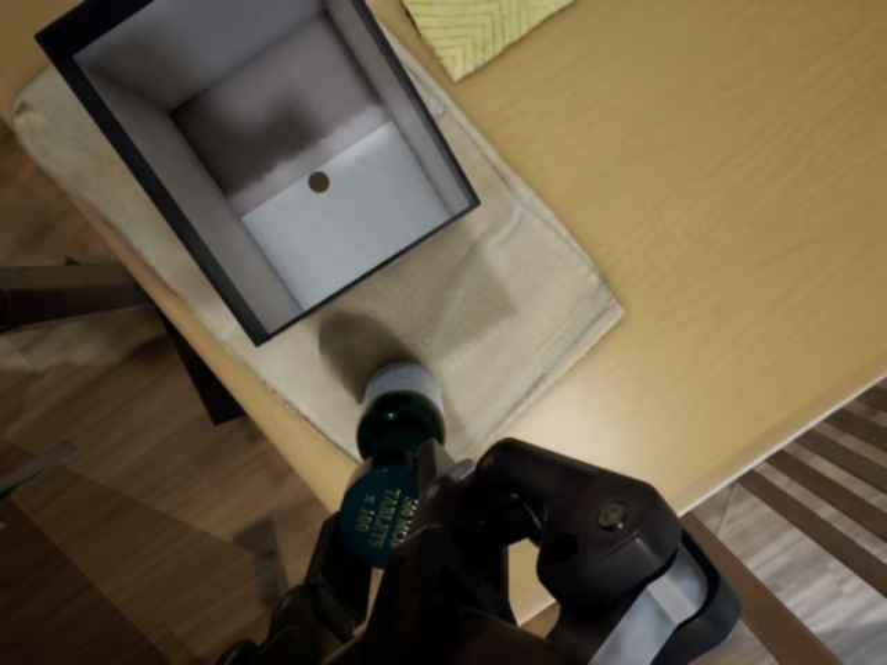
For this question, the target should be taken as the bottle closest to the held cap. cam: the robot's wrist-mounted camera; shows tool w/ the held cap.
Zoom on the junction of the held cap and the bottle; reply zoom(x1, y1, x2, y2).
zoom(290, 350, 520, 580)
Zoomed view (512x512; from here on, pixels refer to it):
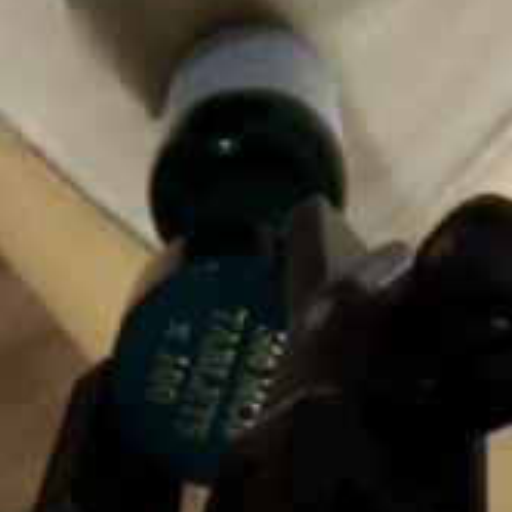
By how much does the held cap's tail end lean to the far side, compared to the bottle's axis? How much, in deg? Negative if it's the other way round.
1
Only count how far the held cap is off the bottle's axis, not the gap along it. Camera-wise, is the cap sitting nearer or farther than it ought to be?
nearer
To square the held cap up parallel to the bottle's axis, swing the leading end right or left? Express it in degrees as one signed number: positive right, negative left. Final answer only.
-1
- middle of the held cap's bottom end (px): (241, 333)
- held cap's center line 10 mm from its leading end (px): (239, 366)
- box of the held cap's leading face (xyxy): [120, 220, 361, 442]
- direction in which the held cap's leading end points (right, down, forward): [-0.05, -0.17, 0.98]
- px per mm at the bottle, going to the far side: 4.3
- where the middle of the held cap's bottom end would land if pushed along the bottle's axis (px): (247, 197)
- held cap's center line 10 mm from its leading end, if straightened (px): (240, 365)
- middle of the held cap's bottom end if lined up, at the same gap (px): (241, 379)
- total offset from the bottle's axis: 8.3 mm
